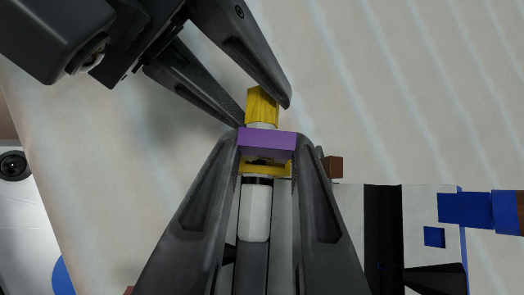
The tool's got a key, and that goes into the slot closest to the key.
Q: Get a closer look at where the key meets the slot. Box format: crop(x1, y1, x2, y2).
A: crop(210, 90, 340, 220)
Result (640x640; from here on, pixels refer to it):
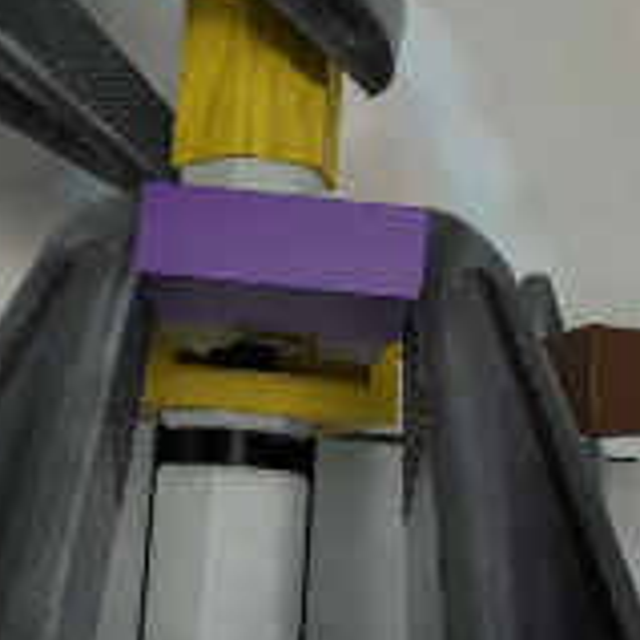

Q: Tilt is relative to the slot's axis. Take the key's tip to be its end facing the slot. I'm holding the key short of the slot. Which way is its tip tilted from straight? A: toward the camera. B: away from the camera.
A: B

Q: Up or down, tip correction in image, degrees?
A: Up 10°

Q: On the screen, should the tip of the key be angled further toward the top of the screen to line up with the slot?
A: Yes

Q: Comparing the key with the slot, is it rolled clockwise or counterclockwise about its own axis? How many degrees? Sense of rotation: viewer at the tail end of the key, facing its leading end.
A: clockwise, 2°

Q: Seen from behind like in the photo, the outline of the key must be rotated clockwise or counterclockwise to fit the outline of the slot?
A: counterclockwise

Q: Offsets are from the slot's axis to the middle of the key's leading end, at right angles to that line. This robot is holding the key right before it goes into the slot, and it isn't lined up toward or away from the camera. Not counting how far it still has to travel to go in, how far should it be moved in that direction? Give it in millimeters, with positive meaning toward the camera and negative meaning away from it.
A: -1.7 mm

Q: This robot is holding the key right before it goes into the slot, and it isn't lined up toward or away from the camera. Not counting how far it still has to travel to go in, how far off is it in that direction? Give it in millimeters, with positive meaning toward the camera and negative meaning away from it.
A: +1.7 mm

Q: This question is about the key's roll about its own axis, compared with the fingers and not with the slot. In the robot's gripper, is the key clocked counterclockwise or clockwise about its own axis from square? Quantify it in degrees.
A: clockwise, 1°

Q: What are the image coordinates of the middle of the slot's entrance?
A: (276, 352)

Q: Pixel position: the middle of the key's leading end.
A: (275, 342)

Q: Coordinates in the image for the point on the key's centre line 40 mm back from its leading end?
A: (280, 247)

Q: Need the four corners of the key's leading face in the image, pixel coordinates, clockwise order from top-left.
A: (178, 321), (374, 340), (373, 364), (175, 344)

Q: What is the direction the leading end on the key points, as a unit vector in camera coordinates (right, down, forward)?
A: [0.00, 0.24, 0.97]

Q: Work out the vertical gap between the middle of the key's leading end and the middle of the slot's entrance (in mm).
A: 6.0 mm

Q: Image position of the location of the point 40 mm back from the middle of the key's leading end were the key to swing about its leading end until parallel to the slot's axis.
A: (420, 285)

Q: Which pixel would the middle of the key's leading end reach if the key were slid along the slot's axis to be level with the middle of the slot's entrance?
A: (259, 348)

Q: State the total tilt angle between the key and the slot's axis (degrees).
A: 18°
